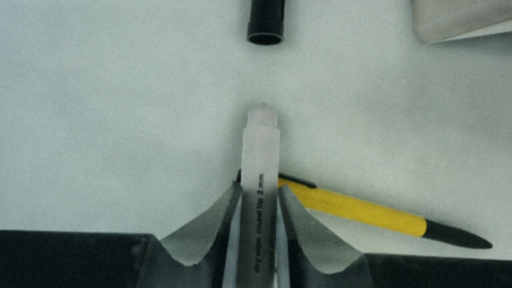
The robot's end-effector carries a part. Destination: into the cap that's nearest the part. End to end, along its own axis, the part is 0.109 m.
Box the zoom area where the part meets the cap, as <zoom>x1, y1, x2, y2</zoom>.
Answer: <zoom>170, 0, 430, 260</zoom>
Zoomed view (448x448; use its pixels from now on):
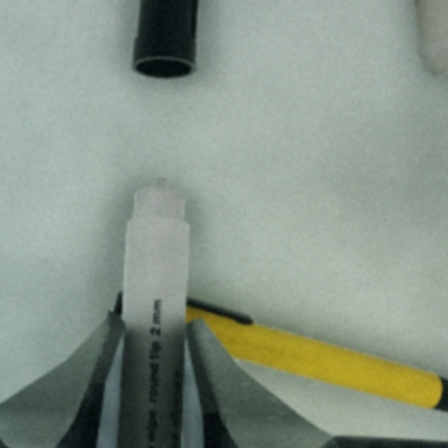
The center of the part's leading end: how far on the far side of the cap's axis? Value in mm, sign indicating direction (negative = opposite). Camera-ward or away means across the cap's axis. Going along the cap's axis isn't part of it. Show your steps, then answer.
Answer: Leading end at [161, 176], cap at [163, 68]
Gap along the axis ≈ 26.7 mm
Pushed straight in, it lands at [165, 74]
Its miss has a component of 5.9 px further from the camera
Scale that way ≈ 1.28 px/mm
Offset = 5.9 / 1.28 = 4.6 mm
So: 4.6
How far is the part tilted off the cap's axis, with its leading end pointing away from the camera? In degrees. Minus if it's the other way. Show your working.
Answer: If it were straight, the part would be seen about 82° from end-on
It's seen about 68° from end-on
Its back end leans 82 - 68 = 14° nearer to the camera, so its leading end points further from the camera
So: 14
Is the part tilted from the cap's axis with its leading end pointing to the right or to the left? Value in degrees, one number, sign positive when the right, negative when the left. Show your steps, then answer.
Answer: Leading end at [161, 176]
50 mm back along its center line: [152, 374]
If it were straight, that would be at [154, 371]
The difference has a component of 1.4 px to the left
At about 4.05 px/mm, that's 1.4 / 4.05 = 0.3 mm
Its back end leans asin(0.3 / 50) = 0° that way
So: 0
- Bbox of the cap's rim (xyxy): [136, 58, 191, 77]
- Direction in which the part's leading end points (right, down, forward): [0.05, -0.97, 0.25]
